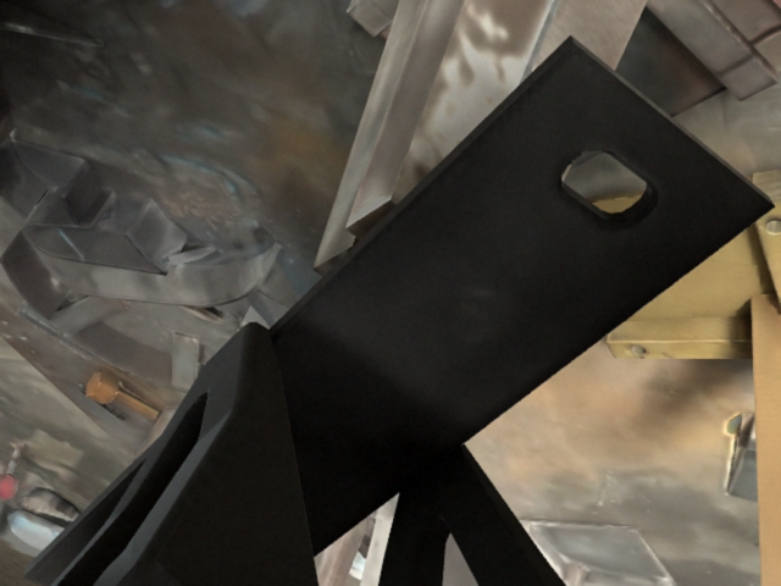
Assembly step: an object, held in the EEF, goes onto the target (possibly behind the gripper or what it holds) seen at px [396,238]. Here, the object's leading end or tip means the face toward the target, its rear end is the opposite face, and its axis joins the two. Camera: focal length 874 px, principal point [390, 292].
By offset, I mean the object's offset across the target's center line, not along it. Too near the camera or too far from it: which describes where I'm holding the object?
Too far from it.
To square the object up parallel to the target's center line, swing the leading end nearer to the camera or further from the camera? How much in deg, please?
Nearer, 21°
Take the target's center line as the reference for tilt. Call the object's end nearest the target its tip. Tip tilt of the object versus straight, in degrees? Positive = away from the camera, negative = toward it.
+21°
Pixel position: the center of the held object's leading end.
[333, 410]
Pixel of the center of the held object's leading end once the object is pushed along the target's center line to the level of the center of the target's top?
[398, 248]
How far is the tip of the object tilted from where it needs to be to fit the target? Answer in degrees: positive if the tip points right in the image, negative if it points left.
-14°
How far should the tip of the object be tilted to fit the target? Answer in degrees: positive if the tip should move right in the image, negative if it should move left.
+14°
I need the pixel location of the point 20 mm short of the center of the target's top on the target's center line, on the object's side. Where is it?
[364, 317]
